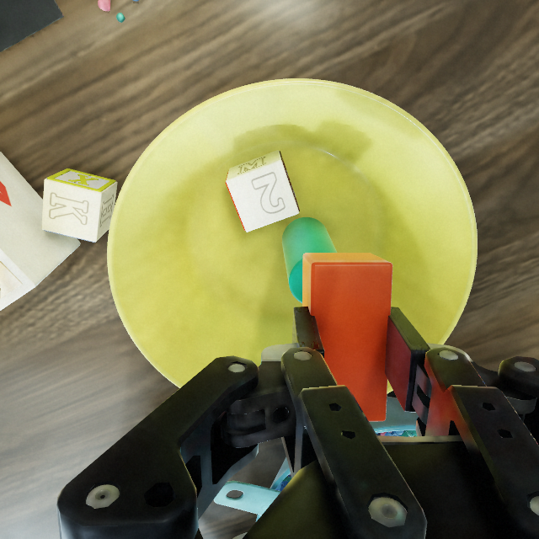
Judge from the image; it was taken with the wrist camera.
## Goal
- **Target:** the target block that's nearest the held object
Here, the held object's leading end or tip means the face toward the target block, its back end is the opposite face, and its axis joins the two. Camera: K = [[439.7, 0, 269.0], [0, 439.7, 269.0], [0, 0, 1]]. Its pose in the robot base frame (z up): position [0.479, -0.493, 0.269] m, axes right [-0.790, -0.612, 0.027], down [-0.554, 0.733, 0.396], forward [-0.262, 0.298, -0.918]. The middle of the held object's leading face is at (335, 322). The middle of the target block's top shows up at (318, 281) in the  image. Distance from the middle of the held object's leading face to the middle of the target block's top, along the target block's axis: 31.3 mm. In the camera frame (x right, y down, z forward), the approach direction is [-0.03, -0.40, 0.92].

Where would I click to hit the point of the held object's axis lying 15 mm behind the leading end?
(342, 332)
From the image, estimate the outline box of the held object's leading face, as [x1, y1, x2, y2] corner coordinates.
[300, 252, 371, 389]
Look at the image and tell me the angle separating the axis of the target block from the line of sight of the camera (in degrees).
26.1
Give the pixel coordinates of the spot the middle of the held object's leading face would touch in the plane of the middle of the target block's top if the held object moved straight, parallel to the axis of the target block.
(324, 290)
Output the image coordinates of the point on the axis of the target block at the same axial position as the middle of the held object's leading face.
(327, 313)
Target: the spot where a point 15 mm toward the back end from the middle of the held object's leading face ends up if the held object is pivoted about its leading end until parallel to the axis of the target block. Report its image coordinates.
(341, 341)
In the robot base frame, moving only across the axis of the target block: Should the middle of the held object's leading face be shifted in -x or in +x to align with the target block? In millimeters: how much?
6 mm +x
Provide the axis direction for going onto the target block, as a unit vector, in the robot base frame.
[0.00, 0.00, -1.00]
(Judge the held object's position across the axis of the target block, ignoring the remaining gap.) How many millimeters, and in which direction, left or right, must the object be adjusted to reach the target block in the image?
2 mm, left
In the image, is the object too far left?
No
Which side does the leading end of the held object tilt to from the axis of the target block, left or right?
Left
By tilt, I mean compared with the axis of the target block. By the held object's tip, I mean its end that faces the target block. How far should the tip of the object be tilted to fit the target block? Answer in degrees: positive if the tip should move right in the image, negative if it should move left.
+4.3°
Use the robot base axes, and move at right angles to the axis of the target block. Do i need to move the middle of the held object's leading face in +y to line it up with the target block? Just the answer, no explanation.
No
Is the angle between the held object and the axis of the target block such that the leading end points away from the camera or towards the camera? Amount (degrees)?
13.9° away
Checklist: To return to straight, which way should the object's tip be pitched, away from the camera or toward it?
The tip should be pitched 13.9° toward the camera.
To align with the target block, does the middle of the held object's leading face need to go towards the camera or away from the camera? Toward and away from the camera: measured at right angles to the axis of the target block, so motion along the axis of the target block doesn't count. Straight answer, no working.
Towards
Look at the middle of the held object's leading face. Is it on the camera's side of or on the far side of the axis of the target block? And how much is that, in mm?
5 mm to the far side
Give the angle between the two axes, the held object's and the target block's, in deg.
14.5
